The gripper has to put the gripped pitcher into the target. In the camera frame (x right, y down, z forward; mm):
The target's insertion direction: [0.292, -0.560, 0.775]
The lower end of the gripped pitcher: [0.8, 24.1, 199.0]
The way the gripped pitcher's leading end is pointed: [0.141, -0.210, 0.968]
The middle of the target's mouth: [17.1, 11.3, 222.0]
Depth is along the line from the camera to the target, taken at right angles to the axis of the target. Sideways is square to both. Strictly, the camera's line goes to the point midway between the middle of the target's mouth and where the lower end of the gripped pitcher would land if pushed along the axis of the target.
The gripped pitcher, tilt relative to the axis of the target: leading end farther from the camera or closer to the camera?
farther
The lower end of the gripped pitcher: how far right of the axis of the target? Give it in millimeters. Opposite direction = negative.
-8
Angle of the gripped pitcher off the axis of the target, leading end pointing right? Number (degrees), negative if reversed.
-1
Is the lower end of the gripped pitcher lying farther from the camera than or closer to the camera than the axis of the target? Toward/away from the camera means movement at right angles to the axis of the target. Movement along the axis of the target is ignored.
closer
